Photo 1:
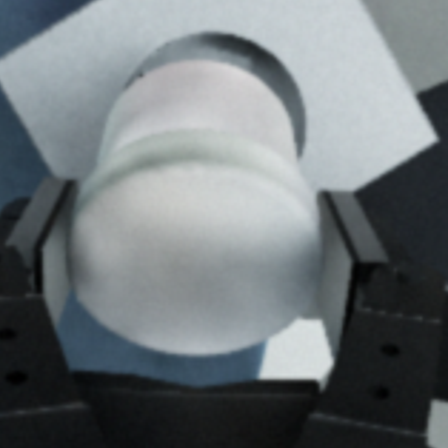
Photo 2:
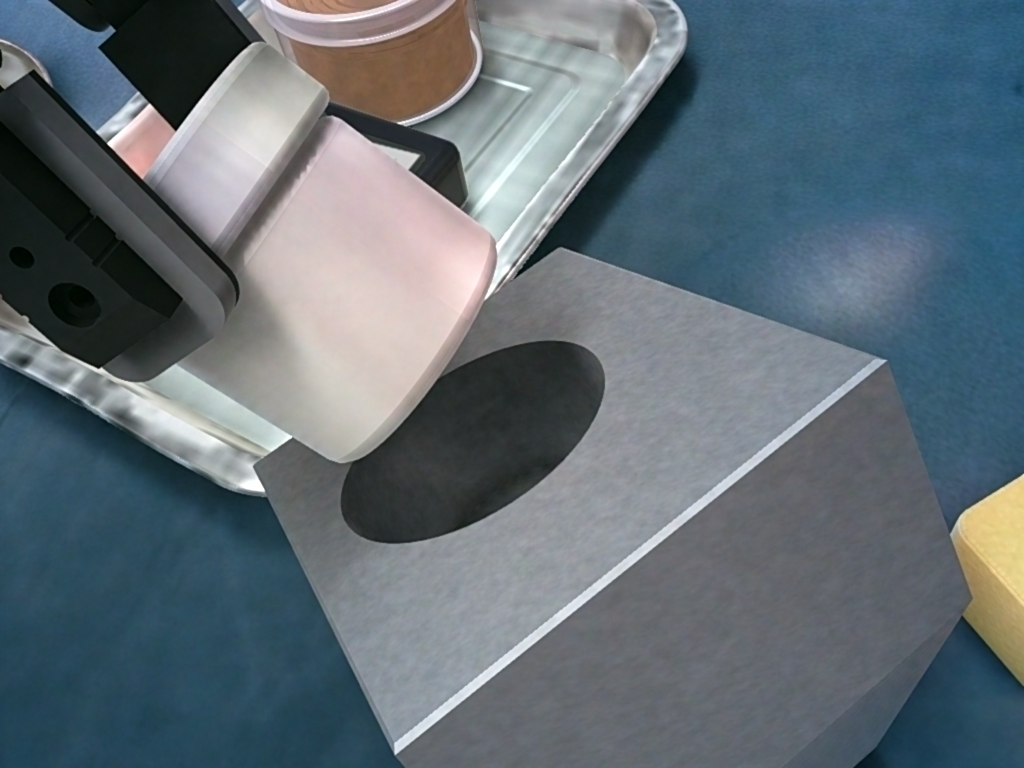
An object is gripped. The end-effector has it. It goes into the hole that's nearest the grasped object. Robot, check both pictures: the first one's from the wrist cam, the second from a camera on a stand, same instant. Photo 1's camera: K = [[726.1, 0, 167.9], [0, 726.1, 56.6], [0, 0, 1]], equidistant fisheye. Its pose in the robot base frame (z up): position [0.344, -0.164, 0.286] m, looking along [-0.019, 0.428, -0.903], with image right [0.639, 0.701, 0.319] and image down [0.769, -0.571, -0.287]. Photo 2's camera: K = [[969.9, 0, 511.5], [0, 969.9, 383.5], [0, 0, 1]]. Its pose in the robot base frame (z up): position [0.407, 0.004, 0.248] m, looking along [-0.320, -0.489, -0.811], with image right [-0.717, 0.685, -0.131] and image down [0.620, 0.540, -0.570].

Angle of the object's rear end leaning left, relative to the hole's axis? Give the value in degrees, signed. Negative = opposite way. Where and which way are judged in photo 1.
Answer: -1
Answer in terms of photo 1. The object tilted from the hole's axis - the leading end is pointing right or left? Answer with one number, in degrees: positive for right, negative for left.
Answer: -1
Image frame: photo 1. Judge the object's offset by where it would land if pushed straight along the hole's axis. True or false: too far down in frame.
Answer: True
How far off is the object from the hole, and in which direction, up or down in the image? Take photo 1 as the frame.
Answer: 0.8 mm down
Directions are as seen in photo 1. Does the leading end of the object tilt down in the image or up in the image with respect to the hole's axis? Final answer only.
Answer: up
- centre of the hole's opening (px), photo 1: [211, 127]
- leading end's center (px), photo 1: [198, 139]
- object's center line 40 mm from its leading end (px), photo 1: [195, 242]
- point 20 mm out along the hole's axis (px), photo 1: [210, 138]
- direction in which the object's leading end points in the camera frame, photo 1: [0.05, -0.44, 0.90]
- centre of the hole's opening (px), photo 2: [468, 433]
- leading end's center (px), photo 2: [419, 351]
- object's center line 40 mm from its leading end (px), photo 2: [216, 212]
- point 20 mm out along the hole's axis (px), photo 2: [412, 345]
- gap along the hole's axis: 17.1 mm
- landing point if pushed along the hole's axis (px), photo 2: [466, 425]
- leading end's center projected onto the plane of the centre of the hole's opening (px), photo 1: [200, 130]
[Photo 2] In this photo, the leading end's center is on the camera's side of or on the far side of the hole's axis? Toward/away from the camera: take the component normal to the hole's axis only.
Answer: far side
